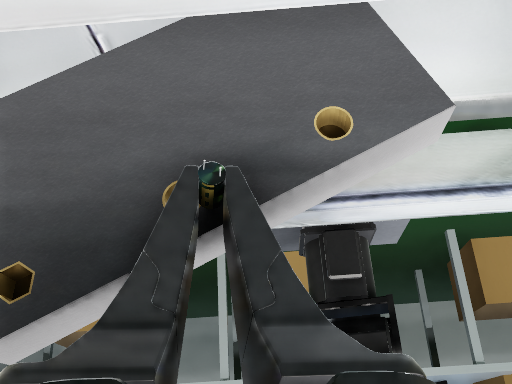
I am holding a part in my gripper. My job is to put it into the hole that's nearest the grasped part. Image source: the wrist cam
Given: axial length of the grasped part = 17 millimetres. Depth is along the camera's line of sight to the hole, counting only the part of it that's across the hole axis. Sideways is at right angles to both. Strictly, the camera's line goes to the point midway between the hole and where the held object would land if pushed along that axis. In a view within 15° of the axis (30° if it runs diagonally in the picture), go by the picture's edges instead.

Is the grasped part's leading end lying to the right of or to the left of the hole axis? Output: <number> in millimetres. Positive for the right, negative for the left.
8
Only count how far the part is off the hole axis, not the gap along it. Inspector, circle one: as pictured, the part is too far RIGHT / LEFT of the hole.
Right
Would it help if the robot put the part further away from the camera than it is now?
Yes
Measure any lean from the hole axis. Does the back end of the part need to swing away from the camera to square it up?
No
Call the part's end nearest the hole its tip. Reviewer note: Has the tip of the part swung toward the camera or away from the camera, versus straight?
The tip has swung 7° toward the camera.
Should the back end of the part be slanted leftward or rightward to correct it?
It should be slanted leftward.
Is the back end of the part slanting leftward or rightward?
It slants rightward.
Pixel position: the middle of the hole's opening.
(182, 198)
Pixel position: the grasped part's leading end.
(210, 198)
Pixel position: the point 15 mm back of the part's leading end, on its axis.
(212, 168)
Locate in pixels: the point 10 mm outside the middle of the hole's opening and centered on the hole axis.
(176, 184)
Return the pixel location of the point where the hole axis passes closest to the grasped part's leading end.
(180, 192)
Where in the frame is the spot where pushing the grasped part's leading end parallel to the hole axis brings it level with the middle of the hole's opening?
(212, 204)
